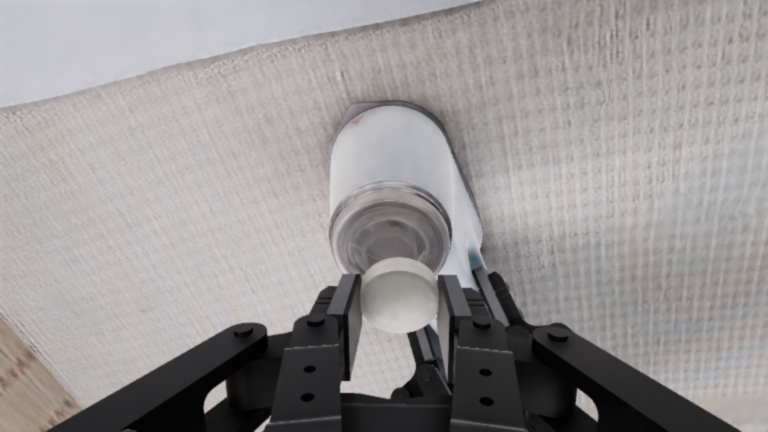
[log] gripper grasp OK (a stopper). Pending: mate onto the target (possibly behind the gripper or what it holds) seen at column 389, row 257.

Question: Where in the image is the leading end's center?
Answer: (399, 289)
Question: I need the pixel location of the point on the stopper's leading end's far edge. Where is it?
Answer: (398, 319)
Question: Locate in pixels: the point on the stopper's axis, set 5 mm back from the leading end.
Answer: (399, 298)
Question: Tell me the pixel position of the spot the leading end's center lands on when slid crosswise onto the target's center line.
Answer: (388, 284)
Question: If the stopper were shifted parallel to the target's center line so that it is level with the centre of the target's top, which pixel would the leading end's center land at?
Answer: (399, 262)
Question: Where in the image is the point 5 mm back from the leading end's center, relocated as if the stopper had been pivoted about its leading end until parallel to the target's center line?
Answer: (399, 298)
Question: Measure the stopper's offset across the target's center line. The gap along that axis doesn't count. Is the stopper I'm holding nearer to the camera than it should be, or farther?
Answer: It's farther than it should be.
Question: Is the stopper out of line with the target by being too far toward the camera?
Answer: No
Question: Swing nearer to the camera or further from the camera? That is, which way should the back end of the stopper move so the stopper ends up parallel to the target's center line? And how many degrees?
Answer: 1° further
